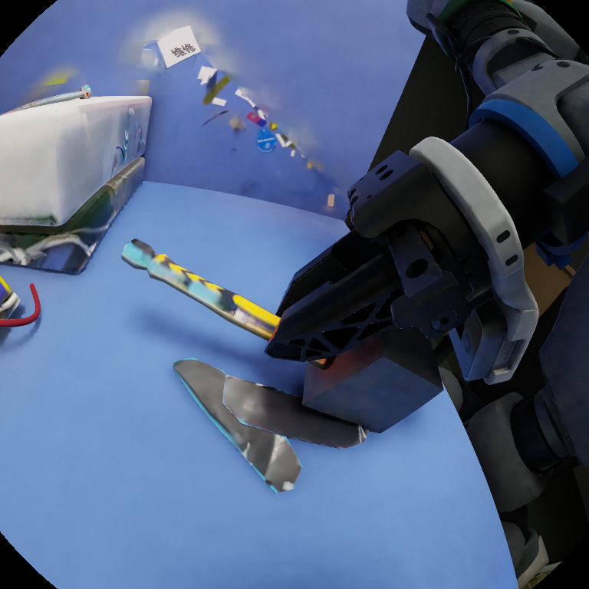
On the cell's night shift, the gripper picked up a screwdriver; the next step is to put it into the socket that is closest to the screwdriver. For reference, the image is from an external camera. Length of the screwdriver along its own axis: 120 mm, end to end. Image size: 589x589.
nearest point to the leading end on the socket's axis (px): (326, 351)
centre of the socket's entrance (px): (327, 352)

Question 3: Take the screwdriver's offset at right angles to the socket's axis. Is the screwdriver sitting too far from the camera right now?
Yes

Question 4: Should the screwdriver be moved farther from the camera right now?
No
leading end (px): (322, 353)

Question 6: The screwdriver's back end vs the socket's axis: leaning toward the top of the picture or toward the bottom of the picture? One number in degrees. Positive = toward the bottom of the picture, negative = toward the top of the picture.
+1
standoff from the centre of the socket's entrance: 1 mm

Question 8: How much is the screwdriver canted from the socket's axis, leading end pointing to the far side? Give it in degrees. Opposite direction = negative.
-2

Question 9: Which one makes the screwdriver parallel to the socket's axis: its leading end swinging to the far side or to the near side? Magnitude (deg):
2° to the far side
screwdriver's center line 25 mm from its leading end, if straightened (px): (285, 334)
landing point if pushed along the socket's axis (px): (324, 354)
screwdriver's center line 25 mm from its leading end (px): (284, 334)
